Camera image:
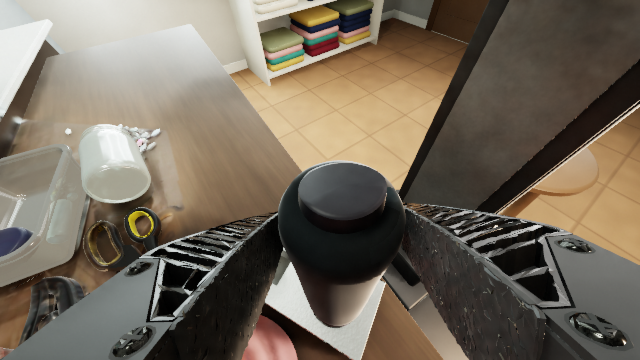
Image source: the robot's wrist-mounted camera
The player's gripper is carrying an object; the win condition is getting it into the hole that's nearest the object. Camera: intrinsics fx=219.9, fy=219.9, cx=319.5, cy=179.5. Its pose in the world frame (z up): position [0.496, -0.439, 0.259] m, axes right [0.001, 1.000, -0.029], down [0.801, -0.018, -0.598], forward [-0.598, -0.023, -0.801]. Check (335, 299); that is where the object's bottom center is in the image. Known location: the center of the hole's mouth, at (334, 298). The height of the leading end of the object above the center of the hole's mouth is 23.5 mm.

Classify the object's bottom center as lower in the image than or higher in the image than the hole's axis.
lower
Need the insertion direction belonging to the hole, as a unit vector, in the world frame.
[0.00, 0.00, -1.00]
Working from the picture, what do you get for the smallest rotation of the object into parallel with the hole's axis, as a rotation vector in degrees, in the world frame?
[-1, 7, 0]
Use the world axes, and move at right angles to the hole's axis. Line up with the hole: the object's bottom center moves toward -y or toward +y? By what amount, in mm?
-y, 0.1 mm
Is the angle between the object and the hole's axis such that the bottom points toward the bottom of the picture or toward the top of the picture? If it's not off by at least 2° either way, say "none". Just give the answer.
down
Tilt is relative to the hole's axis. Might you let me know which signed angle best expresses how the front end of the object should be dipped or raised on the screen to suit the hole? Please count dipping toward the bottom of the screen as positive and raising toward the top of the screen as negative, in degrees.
-6.6°
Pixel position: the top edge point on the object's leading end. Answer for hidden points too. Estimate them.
(334, 274)
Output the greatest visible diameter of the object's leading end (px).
53 px
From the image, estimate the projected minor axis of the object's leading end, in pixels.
48 px
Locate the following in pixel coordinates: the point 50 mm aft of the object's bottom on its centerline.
(337, 275)
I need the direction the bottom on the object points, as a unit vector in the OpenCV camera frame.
[0.04, 0.69, 0.73]
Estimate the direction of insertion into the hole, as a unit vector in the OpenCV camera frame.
[0.03, 0.60, 0.80]
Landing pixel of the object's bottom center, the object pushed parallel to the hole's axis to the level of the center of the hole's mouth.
(335, 303)
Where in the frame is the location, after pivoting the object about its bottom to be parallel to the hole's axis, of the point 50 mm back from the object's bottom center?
(338, 285)
